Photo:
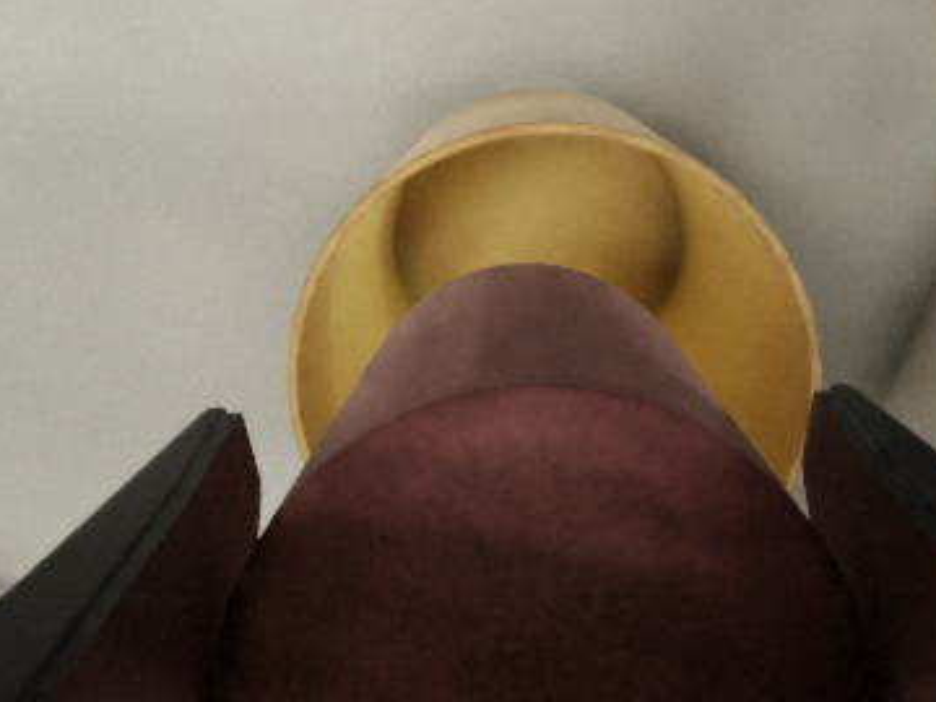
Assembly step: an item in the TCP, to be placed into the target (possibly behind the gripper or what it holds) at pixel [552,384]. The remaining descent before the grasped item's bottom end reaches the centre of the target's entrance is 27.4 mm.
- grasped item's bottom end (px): (528, 436)
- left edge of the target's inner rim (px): (298, 402)
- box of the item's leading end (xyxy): [355, 262, 703, 611]
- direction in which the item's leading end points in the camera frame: [0.05, 0.03, 1.00]
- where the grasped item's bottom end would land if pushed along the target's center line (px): (523, 360)
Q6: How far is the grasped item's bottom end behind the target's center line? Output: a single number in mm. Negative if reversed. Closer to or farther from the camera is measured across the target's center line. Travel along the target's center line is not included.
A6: -3.8
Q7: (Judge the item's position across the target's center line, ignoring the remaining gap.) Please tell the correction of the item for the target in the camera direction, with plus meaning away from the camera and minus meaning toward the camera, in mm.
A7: +3.8 mm
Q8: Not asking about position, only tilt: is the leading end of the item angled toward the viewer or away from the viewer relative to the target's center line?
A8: away
